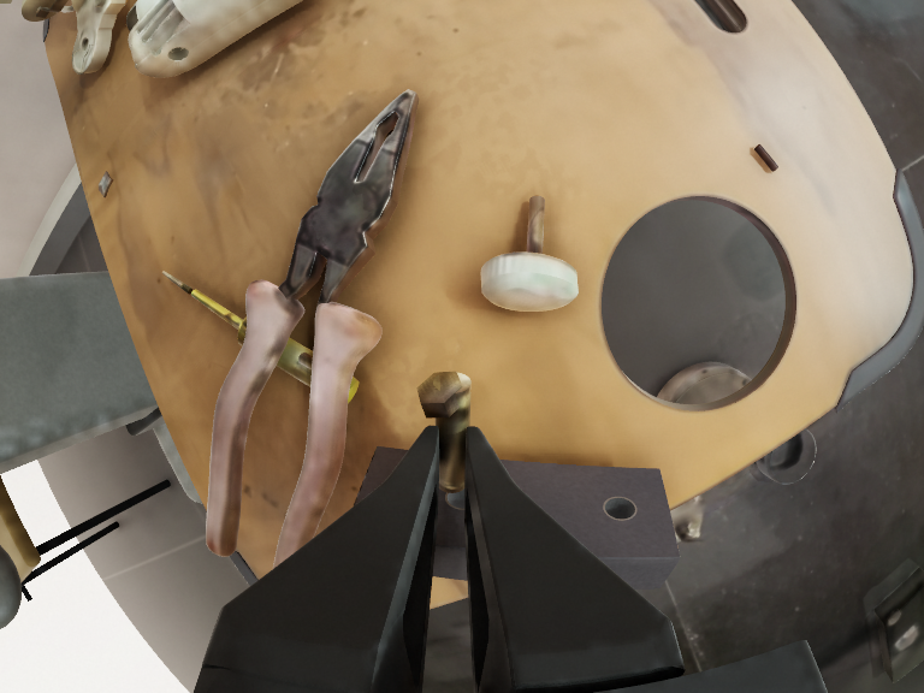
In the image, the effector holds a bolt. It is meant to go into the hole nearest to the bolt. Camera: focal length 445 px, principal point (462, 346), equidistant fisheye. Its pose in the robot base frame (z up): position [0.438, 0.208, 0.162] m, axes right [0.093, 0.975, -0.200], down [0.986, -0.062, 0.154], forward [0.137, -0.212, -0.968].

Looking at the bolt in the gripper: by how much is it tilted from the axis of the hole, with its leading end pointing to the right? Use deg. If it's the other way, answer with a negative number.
0
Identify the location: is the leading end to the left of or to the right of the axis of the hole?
Left
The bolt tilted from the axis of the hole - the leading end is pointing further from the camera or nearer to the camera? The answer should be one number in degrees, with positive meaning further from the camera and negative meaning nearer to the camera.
4
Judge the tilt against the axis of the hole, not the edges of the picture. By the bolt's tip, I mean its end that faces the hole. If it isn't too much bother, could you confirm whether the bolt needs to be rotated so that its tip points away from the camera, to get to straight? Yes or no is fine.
No
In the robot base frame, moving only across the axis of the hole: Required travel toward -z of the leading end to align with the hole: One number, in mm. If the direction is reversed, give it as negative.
3
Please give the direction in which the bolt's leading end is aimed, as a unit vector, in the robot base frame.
[0.88, -0.18, -0.45]
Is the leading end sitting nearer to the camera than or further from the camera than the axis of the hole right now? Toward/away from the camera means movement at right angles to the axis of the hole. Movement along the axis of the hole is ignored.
Nearer
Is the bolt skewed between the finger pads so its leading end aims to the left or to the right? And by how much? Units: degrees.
Right, 1°
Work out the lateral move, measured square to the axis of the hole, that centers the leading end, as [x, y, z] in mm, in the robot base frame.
[-0.5, 3.0, -2.6]
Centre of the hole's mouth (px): (463, 497)
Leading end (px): (451, 484)
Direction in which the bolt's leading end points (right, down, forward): [0.00, 0.81, 0.59]
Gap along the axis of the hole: 9 mm
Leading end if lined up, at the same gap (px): (463, 479)
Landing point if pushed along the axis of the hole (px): (452, 502)
